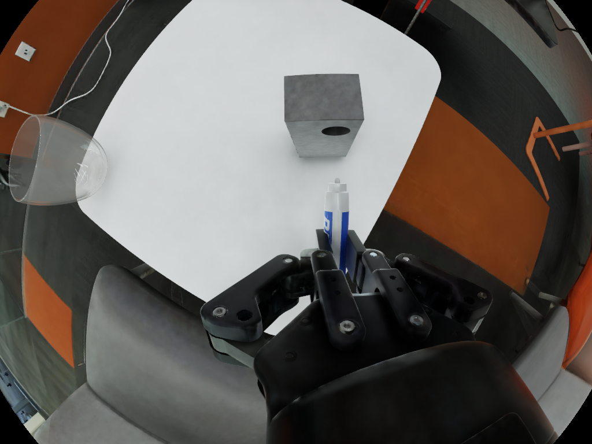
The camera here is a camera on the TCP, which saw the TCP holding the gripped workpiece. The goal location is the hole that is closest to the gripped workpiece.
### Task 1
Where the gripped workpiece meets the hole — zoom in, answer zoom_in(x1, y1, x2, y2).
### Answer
zoom_in(210, 90, 430, 310)
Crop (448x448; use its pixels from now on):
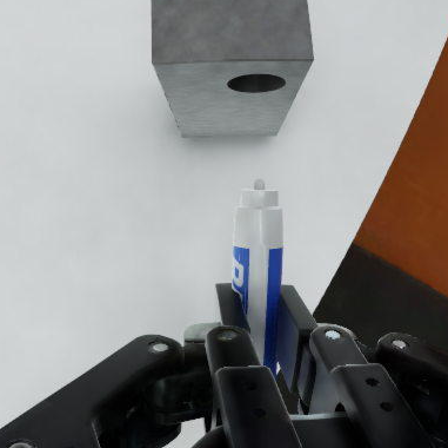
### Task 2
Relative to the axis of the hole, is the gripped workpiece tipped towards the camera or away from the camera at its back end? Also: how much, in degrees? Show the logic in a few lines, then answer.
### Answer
If it were straight, the gripped workpiece would be seen about 82° from end-on
It's seen about 91° from end-on
Its back end leans 91 - 82 = 9° away from the camera, so its leading end points towards the camera
Final answer: Away, 9°
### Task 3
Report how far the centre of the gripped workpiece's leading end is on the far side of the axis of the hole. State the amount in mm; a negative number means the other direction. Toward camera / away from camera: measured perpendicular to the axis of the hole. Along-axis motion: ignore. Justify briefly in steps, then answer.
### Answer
Leading end at (259, 178), hole at (256, 83)
Gap along the axis ≈ 28.9 mm
Pushed straight in, it lands at (255, 94)
Its miss has a component of 11.0 px away from the camera
Scale that way ≈ 0.94 px/mm
Offset = 11.0 / 0.94 = 11.7 mm
Final answer: 11.7
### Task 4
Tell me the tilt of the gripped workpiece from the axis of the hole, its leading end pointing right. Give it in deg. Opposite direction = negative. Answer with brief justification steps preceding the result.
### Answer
Leading end at (259, 178)
50 mm back along its center line: (255, 325)
If it were straight, that would be at (262, 330)
The difference has a component of 7.5 px left
At about 2.93 px/mm, that's 7.5 / 2.93 = 2.6 mm
Its back end leans asin(2.6 / 50) = 3° that way, so its leading end points right
Final answer: 3
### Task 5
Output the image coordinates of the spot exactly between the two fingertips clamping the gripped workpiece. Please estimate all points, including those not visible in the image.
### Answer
(251, 309)
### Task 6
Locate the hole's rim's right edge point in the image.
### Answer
(285, 82)
